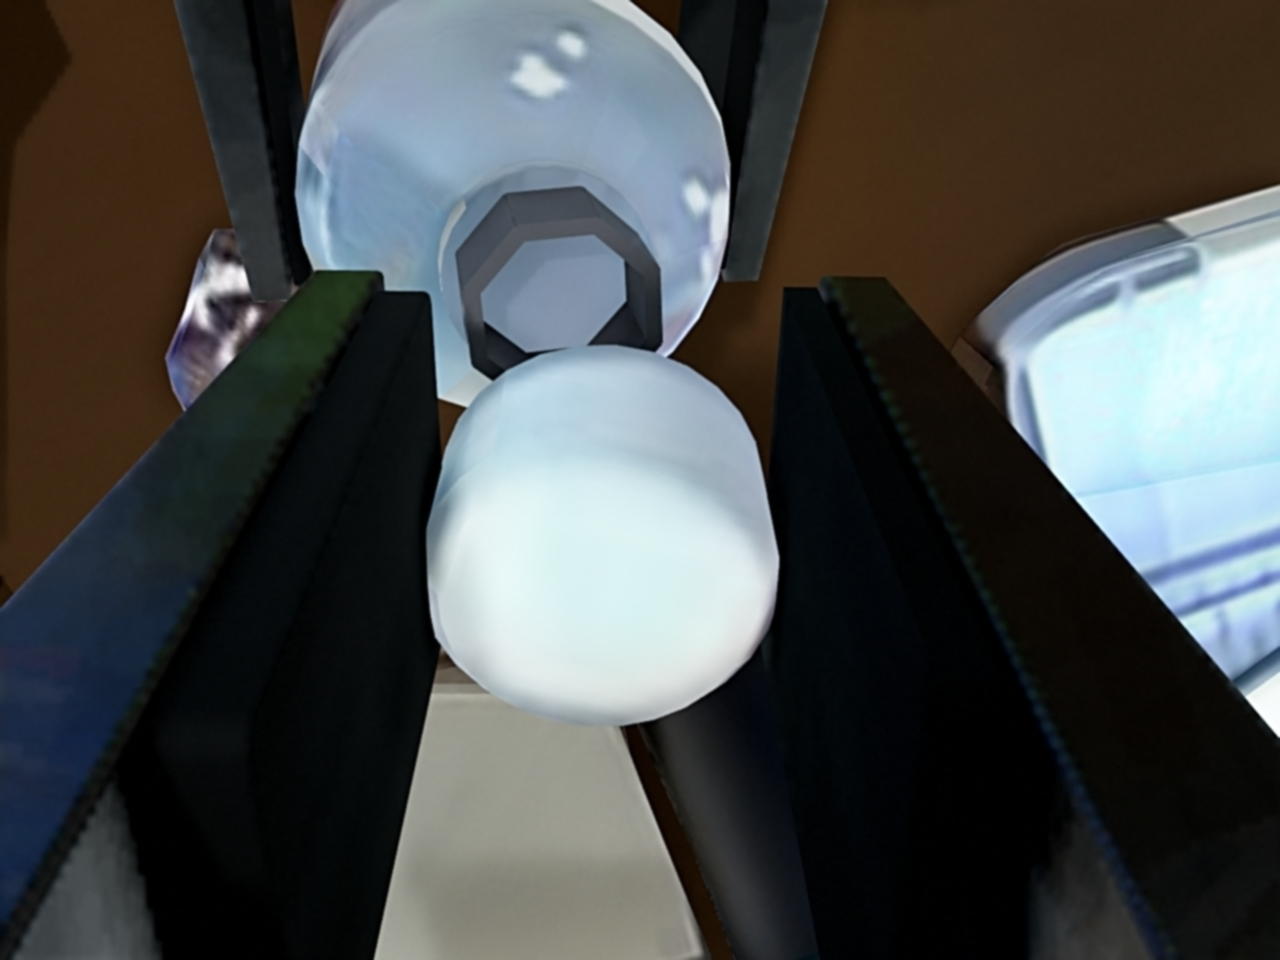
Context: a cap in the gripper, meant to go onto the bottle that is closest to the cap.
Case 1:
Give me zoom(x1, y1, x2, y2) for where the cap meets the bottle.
zoom(60, 40, 810, 790)
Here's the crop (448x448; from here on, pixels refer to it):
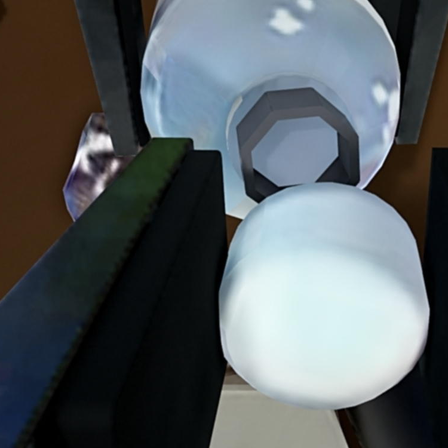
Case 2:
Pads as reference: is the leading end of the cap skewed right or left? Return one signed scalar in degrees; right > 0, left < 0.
0
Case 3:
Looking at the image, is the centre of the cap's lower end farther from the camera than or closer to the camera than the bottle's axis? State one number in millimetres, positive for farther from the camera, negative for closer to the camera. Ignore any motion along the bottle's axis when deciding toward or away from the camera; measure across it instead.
4
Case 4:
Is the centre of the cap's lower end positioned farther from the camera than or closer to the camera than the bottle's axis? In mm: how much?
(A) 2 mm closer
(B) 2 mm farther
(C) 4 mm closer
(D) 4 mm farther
D
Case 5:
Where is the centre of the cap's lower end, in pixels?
(324, 269)
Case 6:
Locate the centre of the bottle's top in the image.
(302, 166)
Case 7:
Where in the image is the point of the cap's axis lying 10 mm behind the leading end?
(322, 320)
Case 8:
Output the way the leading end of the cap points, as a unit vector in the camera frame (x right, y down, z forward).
[-0.01, -0.51, 0.86]
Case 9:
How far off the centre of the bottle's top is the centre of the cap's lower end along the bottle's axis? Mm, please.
20 mm
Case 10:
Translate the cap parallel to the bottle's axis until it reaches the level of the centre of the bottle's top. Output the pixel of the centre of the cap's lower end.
(299, 198)
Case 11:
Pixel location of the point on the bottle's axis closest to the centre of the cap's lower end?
(328, 232)
